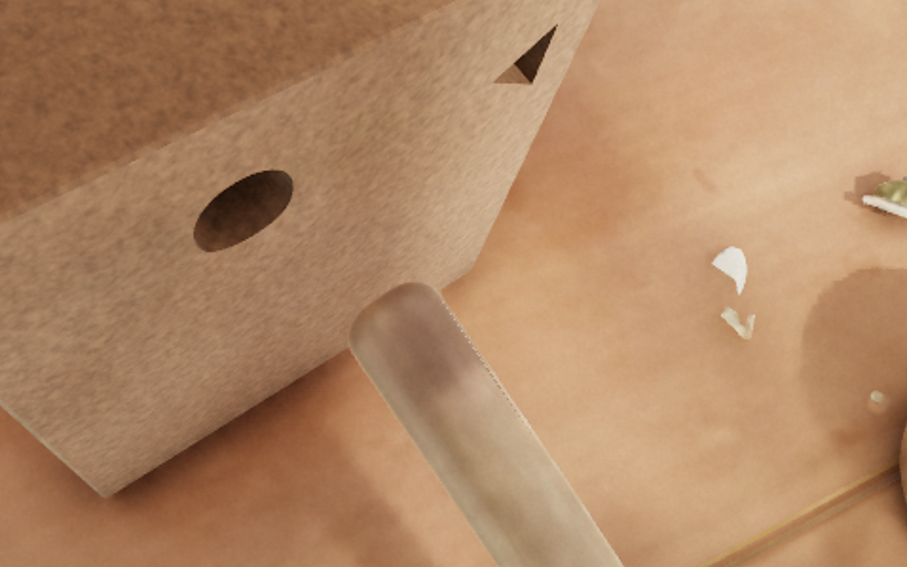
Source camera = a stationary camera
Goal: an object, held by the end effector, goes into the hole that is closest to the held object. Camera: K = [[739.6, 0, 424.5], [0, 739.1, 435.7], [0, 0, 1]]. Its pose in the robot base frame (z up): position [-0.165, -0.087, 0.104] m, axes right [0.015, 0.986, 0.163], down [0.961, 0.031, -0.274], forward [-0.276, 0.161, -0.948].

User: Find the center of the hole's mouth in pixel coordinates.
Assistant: (244,212)
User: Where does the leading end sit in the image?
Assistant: (378,298)
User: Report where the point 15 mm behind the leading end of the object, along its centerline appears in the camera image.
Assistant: (456,412)
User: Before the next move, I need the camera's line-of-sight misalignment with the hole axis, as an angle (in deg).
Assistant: 62
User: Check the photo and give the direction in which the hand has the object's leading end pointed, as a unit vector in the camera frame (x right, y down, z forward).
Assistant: [-0.56, -0.83, -0.05]
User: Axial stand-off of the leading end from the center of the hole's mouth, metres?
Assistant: 0.020 m
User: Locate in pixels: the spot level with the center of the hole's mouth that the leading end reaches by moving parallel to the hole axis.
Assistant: (274,164)
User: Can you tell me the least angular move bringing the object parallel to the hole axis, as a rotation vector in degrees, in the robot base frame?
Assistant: [6, -8, 0]
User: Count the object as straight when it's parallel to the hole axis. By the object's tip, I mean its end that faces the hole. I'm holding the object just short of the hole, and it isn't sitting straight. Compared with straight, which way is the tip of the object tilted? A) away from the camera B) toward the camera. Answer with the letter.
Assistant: B
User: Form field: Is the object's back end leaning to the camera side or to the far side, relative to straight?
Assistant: The back end leans 10° to the far side.
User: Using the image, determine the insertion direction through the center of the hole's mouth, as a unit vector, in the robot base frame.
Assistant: [-0.80, -0.60, 0.00]
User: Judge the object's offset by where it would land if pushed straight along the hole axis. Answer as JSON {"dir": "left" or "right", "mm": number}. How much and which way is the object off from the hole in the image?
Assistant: {"dir": "right", "mm": 6}
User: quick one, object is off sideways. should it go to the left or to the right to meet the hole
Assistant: to the left
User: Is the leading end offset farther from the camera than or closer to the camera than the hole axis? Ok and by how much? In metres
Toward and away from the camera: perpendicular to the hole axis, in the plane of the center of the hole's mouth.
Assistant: 0.004 m closer
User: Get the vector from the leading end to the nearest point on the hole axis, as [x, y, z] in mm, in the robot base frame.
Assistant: [2.6, -3.5, -6.1]
